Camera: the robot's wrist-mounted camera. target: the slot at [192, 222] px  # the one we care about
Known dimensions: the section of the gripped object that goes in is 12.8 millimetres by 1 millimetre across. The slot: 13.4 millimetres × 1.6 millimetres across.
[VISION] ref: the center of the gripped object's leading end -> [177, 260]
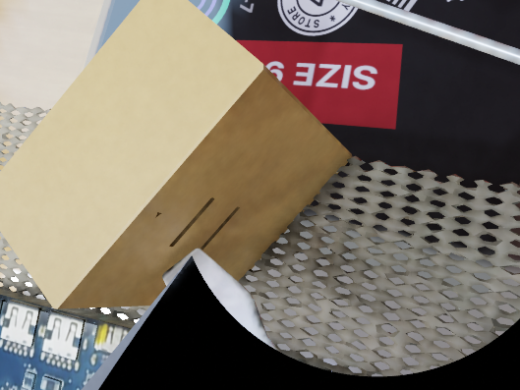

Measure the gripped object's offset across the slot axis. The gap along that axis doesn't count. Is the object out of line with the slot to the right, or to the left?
left
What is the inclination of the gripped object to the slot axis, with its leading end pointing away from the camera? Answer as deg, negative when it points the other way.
8
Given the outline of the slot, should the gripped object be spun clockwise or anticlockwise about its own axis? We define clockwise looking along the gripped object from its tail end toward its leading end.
Anticlockwise
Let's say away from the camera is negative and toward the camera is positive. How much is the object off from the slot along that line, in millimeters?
-6.7 mm
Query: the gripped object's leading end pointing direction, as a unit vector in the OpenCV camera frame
[-0.63, -0.58, 0.52]
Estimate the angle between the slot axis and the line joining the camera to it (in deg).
65
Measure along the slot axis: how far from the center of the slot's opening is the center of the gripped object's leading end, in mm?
1.3 mm
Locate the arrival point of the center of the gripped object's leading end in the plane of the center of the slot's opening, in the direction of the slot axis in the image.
[174, 255]
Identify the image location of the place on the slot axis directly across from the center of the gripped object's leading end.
[195, 226]
